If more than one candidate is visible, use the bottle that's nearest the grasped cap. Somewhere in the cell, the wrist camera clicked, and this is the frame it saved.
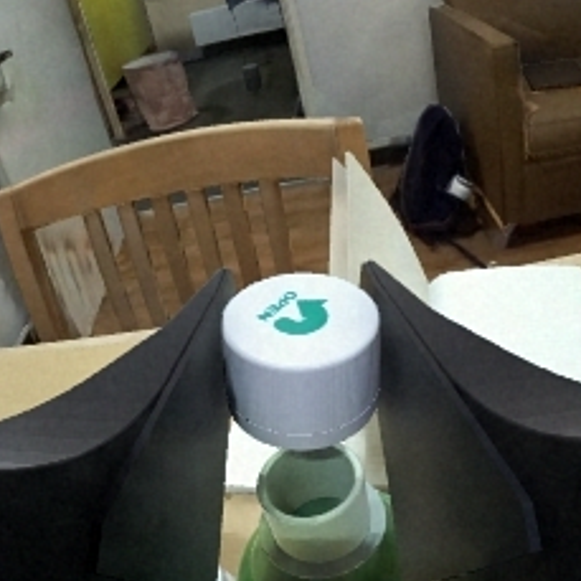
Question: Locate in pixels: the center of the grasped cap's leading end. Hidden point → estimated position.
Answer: (302, 393)
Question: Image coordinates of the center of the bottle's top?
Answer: (309, 478)
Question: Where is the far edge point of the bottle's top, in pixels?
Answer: (298, 439)
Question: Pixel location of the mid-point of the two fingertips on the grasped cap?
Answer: (292, 276)
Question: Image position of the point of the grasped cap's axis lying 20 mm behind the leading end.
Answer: (300, 316)
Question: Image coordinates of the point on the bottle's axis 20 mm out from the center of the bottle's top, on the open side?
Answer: (293, 424)
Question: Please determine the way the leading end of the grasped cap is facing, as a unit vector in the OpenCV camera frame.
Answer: [0.07, 0.88, 0.48]
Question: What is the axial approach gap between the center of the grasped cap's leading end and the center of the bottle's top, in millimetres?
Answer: 25 mm
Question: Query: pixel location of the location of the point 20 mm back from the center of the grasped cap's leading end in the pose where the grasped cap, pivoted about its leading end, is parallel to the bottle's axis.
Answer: (283, 320)
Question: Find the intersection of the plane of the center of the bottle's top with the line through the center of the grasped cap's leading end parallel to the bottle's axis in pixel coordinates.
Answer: (321, 465)
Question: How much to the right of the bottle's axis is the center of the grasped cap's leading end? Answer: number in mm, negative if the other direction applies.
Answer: 4
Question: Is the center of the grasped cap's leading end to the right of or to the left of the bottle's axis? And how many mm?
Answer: right, 4 mm
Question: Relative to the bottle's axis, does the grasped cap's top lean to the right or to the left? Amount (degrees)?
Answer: right, 9°
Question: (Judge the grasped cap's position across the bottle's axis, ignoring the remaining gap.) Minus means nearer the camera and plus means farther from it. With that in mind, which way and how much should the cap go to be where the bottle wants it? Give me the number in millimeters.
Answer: -3 mm
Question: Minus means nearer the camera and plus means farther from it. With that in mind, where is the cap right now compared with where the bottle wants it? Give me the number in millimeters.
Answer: +3 mm
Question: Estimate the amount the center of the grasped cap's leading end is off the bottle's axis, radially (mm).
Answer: 5 mm
